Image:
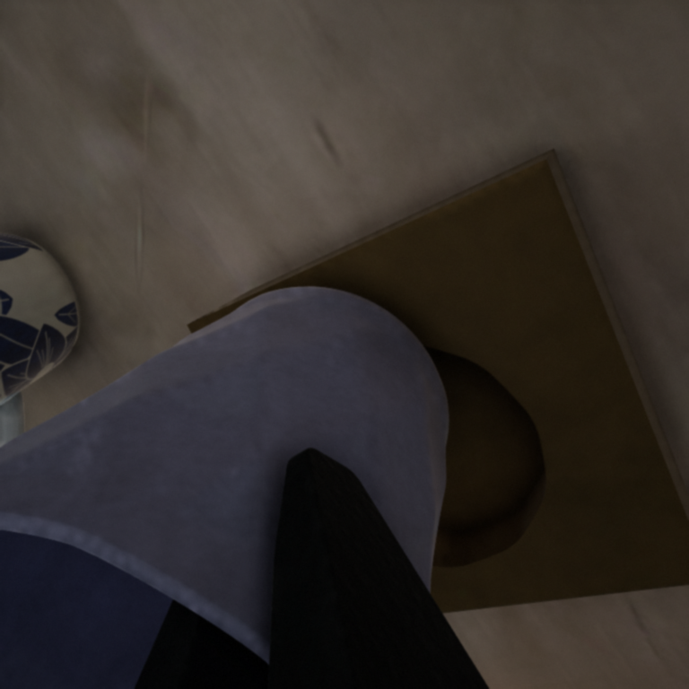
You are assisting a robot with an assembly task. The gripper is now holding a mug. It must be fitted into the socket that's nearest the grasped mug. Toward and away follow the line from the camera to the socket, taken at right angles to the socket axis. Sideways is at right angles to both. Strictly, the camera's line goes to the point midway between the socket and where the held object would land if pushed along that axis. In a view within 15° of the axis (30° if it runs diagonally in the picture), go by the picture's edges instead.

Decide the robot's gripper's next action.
Swing the mug's rear end 5° to the left, pivoting on its leading end. Shift the mug 30.2 mm to the right and 4.5 mm further from the camera. Then push it straight in.
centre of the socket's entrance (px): (412, 462)
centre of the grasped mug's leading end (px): (324, 400)
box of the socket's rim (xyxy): [298, 343, 544, 565]
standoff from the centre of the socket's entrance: 5.7 mm
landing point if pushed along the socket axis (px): (332, 392)
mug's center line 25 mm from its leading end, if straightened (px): (286, 444)
